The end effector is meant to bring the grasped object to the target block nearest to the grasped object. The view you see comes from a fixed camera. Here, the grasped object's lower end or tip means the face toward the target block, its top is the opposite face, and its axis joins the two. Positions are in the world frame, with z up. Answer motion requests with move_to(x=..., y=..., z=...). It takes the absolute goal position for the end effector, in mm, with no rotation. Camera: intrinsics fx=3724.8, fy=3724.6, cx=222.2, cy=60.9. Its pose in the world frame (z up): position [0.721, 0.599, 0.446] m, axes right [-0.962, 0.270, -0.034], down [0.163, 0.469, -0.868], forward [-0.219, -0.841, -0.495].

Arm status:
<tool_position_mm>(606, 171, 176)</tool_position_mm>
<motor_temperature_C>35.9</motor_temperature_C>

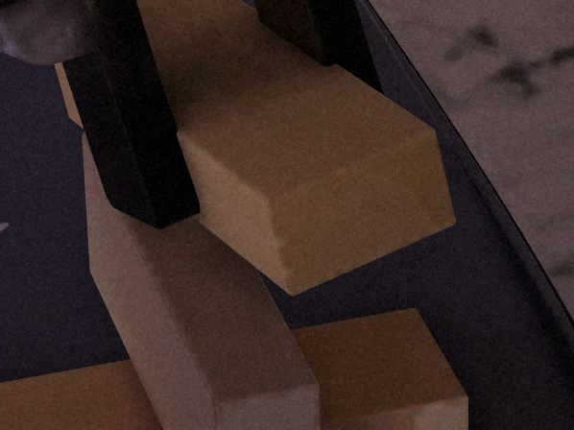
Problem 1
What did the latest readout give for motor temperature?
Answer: 35.9 C
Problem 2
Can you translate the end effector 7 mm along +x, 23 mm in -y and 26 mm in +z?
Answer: move_to(x=613, y=148, z=202)
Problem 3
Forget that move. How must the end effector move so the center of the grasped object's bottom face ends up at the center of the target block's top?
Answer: move_to(x=614, y=167, z=162)
